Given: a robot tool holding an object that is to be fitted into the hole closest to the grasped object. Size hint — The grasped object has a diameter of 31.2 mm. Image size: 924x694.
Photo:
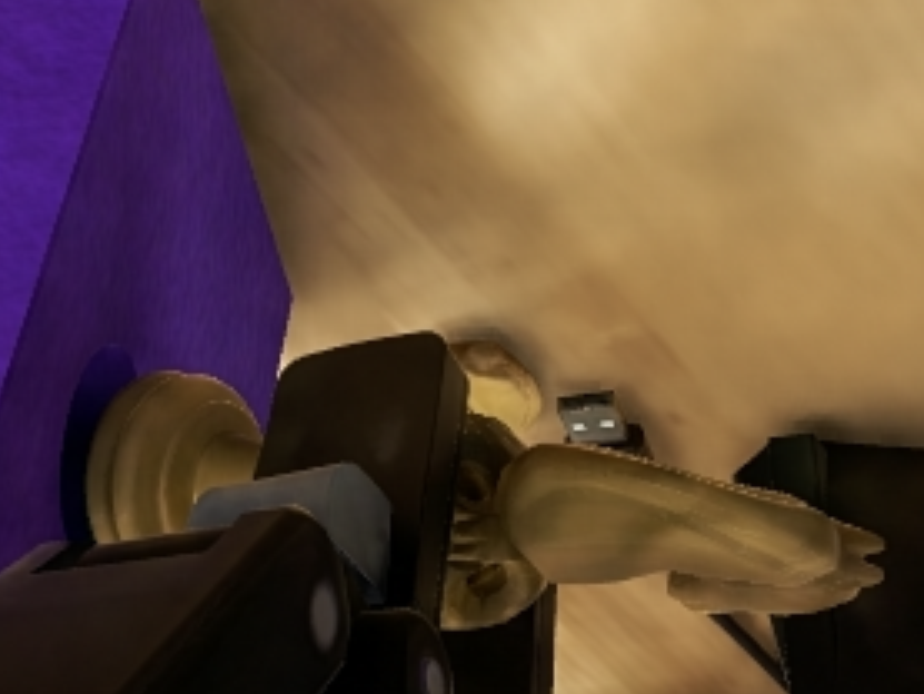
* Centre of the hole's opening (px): (104, 454)
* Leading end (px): (160, 481)
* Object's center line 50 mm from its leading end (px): (482, 513)
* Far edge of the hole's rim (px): (140, 459)
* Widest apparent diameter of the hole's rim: 223 px
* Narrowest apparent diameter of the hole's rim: 79 px
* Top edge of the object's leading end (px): (170, 371)
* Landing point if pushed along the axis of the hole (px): (102, 473)
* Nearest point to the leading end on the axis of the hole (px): (162, 461)
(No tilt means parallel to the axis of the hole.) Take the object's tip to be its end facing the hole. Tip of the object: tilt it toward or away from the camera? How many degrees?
Toward, 24.7°
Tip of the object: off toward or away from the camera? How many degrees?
Away, 24.7°
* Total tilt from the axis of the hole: 24.8°
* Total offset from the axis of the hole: 2.7 mm
